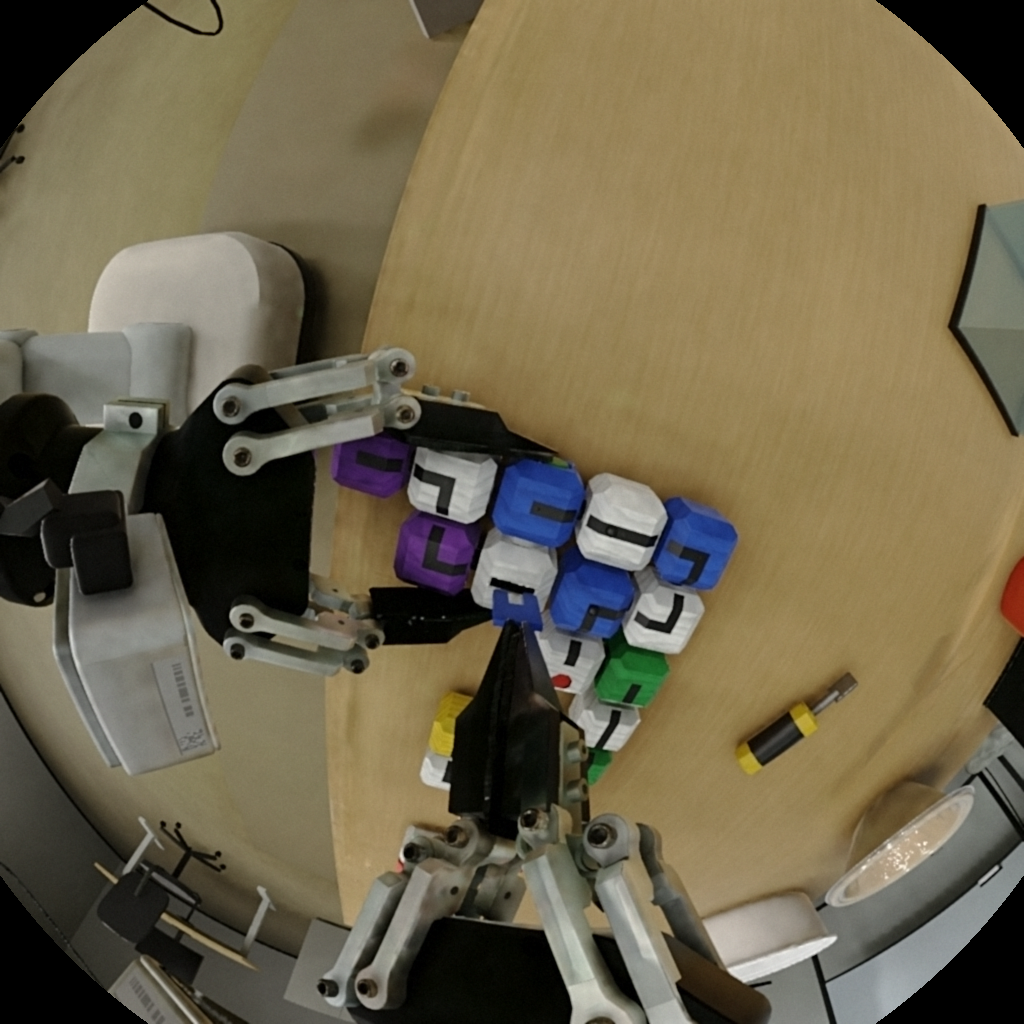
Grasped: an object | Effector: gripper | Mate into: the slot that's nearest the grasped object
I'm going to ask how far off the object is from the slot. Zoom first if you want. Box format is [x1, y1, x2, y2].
[460, 560, 560, 660]
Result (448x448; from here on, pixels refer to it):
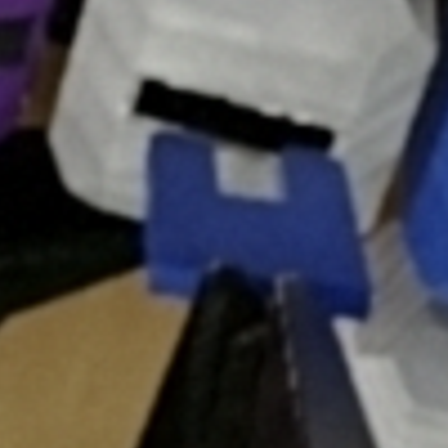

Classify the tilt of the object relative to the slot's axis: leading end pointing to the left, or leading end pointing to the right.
Left

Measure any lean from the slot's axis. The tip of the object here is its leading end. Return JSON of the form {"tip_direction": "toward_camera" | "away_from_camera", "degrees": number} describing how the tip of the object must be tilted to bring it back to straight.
{"tip_direction": "toward_camera", "degrees": 1.8}

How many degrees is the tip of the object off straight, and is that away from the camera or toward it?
1.8°, away from the camera
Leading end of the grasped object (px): [242, 145]
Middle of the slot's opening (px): [234, 125]
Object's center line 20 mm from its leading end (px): [260, 277]
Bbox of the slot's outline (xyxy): [130, 77, 339, 172]
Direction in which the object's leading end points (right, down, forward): [-0.06, -0.31, 0.95]
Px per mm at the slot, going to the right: 12.2
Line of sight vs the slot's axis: 29.1°
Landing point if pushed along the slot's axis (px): [245, 127]
